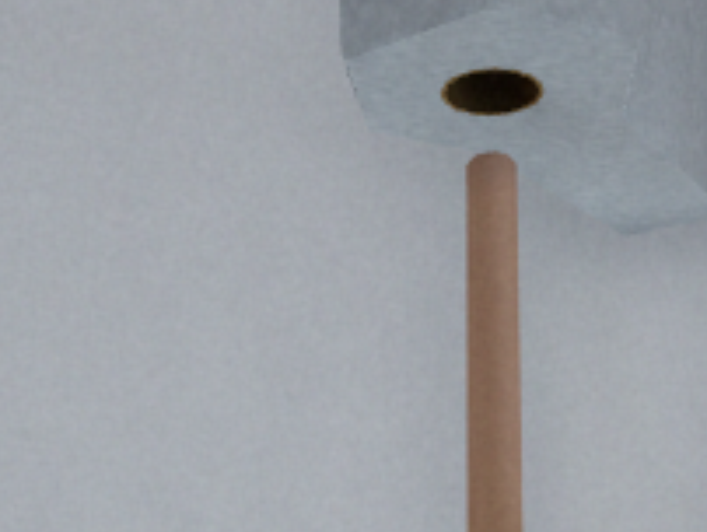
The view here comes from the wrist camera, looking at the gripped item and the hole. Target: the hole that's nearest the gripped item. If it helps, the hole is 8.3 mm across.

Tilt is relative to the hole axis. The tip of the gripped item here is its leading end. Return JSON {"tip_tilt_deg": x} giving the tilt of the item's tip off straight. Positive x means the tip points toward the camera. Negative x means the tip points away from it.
{"tip_tilt_deg": 6}
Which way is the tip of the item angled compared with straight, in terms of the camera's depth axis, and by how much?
Toward the camera, 6°
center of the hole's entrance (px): (492, 93)
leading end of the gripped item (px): (491, 156)
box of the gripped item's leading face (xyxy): [465, 149, 517, 164]
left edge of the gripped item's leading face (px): (465, 157)
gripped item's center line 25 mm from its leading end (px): (494, 443)
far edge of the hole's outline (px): (492, 113)
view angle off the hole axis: 67 deg
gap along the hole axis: 5.3 mm
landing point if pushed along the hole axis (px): (490, 94)
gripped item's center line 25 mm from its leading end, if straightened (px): (495, 441)
